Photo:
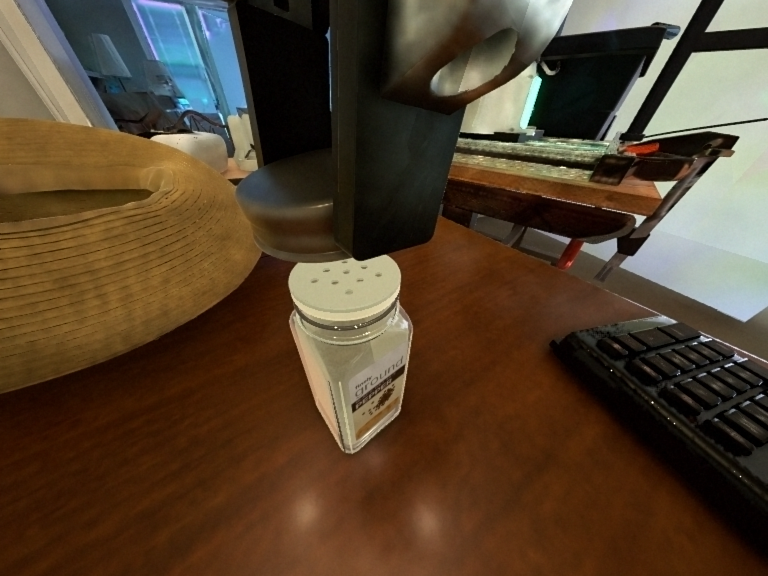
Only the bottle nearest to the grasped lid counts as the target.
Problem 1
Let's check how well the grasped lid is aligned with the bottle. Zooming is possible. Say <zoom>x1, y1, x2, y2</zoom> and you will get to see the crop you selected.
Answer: <zoom>190, 180, 470, 460</zoom>
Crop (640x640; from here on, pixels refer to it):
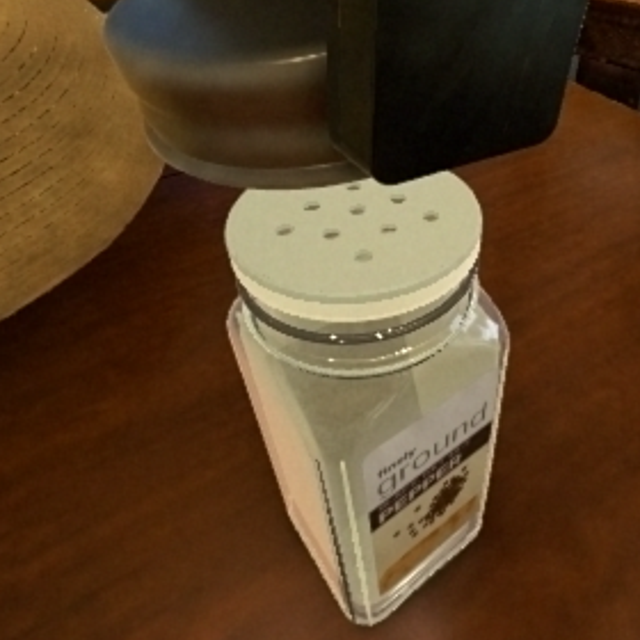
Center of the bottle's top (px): (357, 209)
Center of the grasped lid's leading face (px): (336, 78)
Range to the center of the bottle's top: 8.3 cm
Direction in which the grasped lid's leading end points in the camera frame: [0.09, 0.70, 0.70]

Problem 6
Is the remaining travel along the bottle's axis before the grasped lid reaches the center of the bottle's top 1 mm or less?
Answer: No
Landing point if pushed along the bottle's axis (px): (351, 227)

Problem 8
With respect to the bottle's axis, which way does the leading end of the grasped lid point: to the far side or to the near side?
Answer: Far side

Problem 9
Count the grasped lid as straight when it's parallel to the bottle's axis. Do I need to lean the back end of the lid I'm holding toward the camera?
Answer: No.

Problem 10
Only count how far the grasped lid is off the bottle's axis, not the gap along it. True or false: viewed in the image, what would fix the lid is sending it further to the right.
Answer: True

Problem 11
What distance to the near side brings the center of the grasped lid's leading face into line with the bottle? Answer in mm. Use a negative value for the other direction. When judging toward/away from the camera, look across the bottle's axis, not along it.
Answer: -5

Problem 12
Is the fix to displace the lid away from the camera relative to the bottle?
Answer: Yes

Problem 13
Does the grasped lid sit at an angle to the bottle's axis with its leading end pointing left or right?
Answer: Right

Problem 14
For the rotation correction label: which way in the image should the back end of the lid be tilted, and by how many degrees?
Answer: Right, 8°
